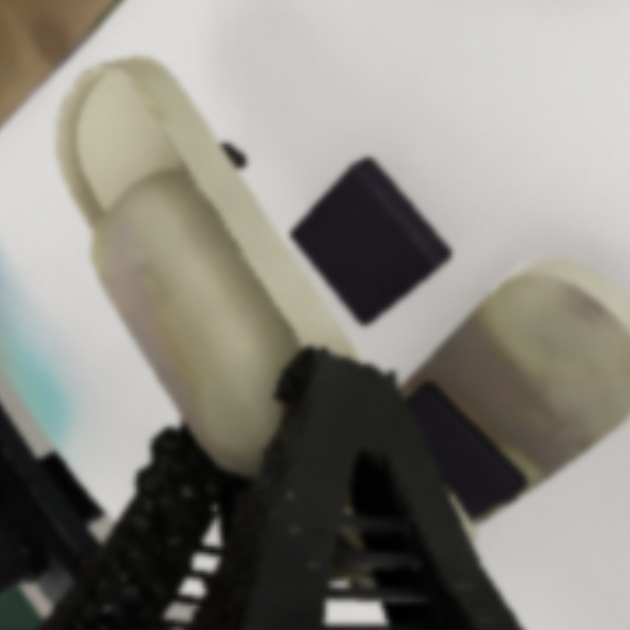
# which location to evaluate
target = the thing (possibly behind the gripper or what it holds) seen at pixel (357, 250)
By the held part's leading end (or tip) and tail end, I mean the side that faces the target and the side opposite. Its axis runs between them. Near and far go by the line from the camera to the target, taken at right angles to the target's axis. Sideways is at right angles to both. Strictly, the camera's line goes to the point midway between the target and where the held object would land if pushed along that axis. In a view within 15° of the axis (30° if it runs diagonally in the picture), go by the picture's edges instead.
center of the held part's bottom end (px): (263, 340)
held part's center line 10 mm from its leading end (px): (223, 367)
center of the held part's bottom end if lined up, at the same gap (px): (249, 320)
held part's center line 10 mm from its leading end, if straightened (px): (222, 367)
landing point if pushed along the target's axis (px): (370, 266)

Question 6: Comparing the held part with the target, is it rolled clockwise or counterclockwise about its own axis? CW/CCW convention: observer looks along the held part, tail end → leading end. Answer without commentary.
clockwise

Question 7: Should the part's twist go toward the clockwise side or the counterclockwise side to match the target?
counterclockwise
